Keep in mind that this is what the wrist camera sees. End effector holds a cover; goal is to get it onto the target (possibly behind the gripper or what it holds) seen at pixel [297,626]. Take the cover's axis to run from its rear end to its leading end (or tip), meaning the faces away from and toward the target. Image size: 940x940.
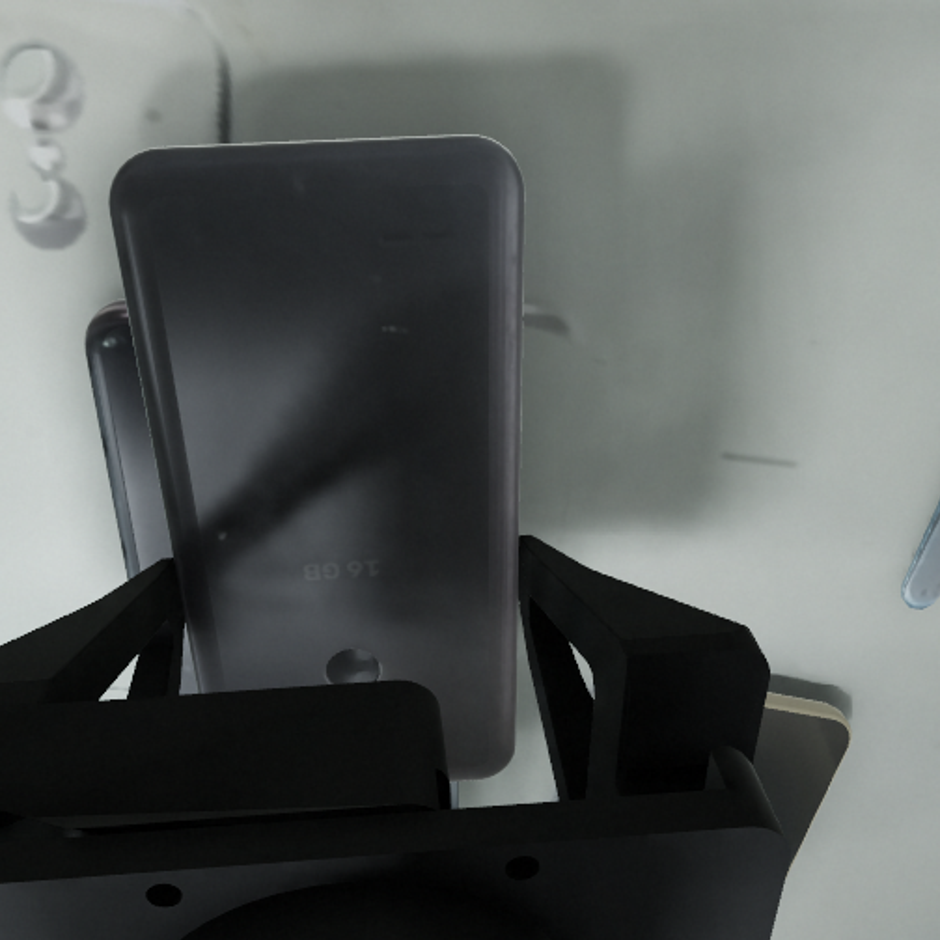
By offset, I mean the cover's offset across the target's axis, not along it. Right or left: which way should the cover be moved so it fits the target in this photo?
left
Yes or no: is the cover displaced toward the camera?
Yes
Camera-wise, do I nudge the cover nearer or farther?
farther
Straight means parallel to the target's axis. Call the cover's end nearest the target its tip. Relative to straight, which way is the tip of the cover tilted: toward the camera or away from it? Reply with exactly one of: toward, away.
toward
